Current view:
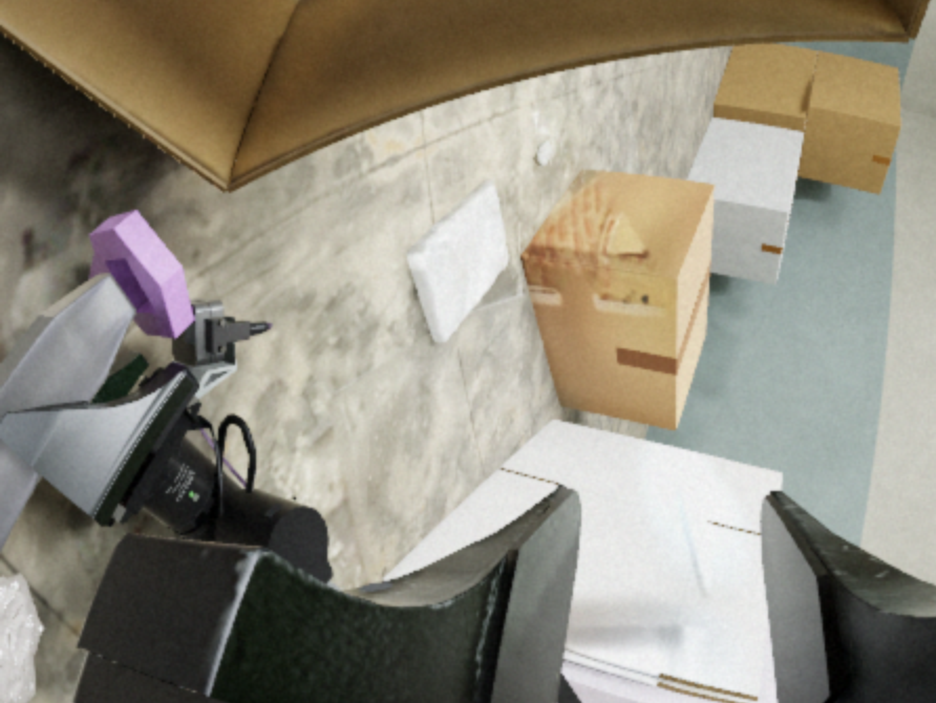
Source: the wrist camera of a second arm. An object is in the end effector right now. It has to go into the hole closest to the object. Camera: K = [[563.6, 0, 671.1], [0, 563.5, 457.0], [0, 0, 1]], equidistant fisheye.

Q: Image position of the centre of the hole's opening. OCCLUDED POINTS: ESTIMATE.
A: [129, 287]

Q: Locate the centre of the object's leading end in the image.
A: [116, 292]

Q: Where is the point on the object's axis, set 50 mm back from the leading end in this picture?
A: [62, 357]

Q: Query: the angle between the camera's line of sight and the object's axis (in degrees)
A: 76°

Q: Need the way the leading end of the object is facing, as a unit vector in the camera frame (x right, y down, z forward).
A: [0.28, -0.79, 0.54]

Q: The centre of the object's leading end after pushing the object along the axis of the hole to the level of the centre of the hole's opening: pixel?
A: [128, 281]

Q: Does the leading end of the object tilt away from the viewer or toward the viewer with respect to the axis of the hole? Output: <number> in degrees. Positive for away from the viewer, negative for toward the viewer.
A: -3

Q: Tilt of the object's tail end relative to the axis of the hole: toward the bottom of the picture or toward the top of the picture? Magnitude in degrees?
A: Down, 4°

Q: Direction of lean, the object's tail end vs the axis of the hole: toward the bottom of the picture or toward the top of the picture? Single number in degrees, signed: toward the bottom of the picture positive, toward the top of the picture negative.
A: +4

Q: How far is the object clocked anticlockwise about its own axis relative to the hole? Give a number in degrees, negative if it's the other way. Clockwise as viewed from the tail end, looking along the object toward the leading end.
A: +2

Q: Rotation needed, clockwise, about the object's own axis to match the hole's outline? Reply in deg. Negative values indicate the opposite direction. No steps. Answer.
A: +2

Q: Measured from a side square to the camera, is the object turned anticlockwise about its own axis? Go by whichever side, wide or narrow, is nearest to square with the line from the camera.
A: No

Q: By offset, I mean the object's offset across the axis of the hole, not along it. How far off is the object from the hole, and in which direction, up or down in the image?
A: 3.3 mm up

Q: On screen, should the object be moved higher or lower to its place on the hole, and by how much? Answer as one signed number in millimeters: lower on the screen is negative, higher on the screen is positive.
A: -3.3 mm

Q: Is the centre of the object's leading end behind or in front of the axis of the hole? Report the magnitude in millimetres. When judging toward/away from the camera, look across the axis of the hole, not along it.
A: Can't tell exactly from this view: probably between 10.0 mm in front and 8.0 mm behind. I'd look again from closer, or from another side.
